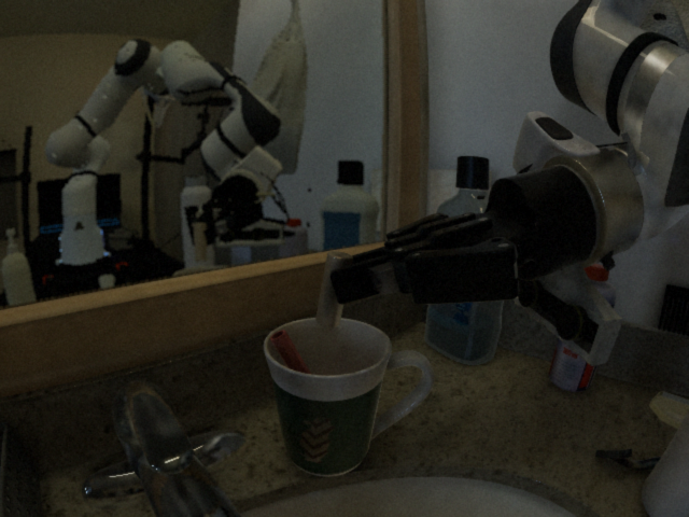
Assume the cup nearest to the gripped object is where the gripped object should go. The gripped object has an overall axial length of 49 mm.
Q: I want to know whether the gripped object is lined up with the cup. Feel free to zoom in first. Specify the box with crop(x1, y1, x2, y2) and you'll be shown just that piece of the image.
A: crop(220, 180, 470, 430)
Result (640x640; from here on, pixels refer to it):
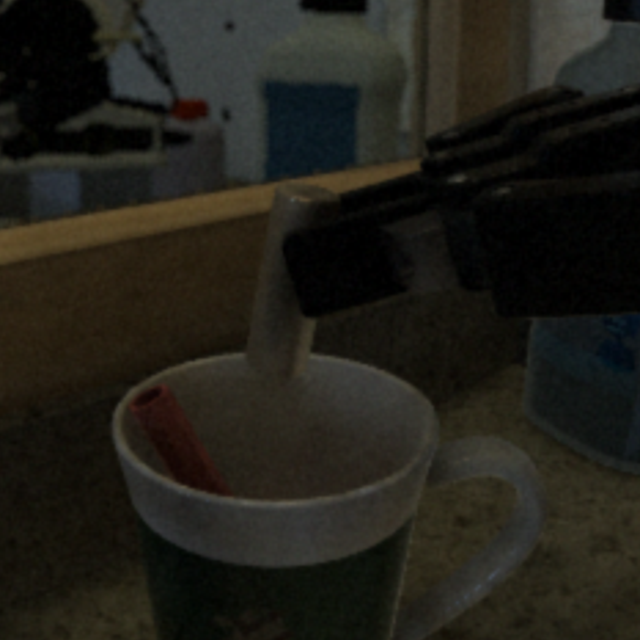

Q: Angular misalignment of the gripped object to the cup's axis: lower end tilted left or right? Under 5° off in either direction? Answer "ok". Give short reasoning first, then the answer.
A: Lower end at (275, 364)
30 mm back along its center line: (295, 260)
If it were straight, that would be at (276, 257)
The difference has a component of 18.8 px right
At about 3.9 px/mm, that's 18.8 / 3.9 = 4.8 mm
Its top leans asin(4.8 / 30) = 9° that way, so its lower end points left
So: Left

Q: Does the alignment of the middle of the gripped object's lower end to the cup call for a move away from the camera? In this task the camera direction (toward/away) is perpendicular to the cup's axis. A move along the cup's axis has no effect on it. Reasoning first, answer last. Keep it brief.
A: Lower end at (275, 364), cup at (275, 415)
Gap along the axis ≈ 17.5 mm
Pushed straight in, it lands at (275, 421)
Its miss has a component of 6.6 px towards the camera
Scale that way ≈ 1.68 px/mm
Offset = 6.6 / 1.68 = 3.9 mm
So: Yes

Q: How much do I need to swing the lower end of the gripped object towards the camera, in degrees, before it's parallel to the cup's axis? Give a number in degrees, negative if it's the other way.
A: 3

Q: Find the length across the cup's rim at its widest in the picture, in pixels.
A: 305 px

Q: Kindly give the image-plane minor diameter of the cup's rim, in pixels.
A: 147 px

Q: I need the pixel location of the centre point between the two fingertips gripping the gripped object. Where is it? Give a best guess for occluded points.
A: (293, 261)

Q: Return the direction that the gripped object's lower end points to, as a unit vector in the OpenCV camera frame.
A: [-0.19, 0.95, 0.25]

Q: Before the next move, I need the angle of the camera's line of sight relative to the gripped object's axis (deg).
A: 64°

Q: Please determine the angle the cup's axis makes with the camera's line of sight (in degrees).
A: 62°
